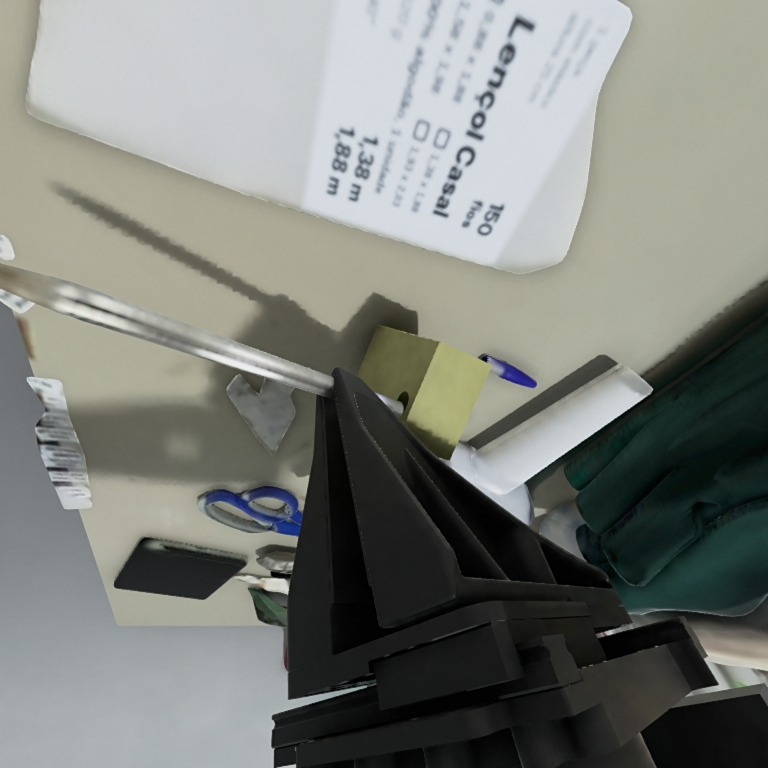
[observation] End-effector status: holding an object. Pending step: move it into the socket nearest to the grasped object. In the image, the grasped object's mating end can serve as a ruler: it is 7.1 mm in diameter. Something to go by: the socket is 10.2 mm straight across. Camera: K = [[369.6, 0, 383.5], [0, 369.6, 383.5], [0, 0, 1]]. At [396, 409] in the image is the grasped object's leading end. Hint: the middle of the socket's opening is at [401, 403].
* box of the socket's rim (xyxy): [395, 391, 408, 414]
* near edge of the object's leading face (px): [402, 411]
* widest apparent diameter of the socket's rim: 24 px
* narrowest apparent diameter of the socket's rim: 11 px
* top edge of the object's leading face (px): [399, 401]
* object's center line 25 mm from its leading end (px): [352, 394]
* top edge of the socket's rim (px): [405, 391]
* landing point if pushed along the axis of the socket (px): [402, 411]
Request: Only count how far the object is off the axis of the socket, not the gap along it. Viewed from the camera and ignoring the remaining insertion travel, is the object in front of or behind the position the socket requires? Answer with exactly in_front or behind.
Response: in_front
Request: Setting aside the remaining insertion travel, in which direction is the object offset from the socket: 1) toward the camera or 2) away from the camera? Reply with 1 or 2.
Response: 1
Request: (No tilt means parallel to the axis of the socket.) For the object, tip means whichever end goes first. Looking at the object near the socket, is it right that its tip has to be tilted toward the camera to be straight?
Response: Yes
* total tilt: 20°
